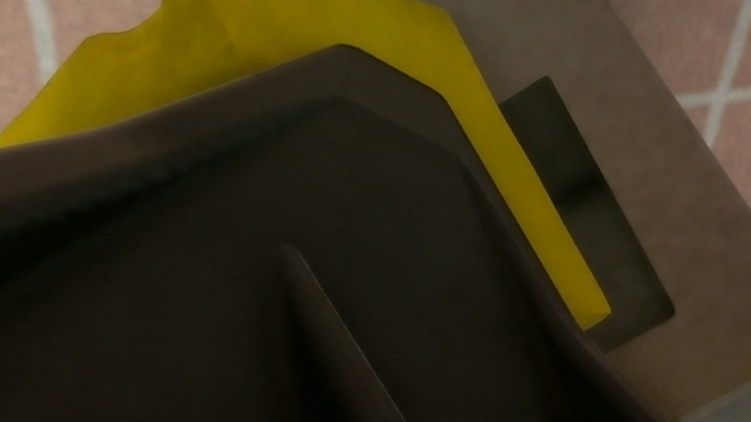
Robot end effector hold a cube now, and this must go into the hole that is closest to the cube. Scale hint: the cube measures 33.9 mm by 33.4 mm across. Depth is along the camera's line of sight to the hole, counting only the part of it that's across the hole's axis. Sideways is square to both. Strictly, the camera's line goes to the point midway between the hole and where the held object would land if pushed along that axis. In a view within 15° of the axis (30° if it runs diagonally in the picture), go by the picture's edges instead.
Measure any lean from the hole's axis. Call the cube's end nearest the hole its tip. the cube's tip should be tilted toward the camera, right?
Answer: yes
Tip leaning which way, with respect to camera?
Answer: Away from the camera.
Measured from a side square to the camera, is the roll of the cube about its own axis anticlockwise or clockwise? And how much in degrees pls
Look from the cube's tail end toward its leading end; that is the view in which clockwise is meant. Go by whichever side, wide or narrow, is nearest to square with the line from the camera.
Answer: 32° anticlockwise
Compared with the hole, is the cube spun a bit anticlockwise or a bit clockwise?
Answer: clockwise
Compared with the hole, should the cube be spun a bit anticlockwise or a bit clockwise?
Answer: anticlockwise
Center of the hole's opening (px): [464, 262]
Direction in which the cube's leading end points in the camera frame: [0.67, 0.14, 0.73]
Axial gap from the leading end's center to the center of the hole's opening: 10 mm
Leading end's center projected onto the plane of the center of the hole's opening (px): [452, 285]
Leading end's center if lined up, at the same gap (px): [414, 216]
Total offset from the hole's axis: 3 mm
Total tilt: 26°
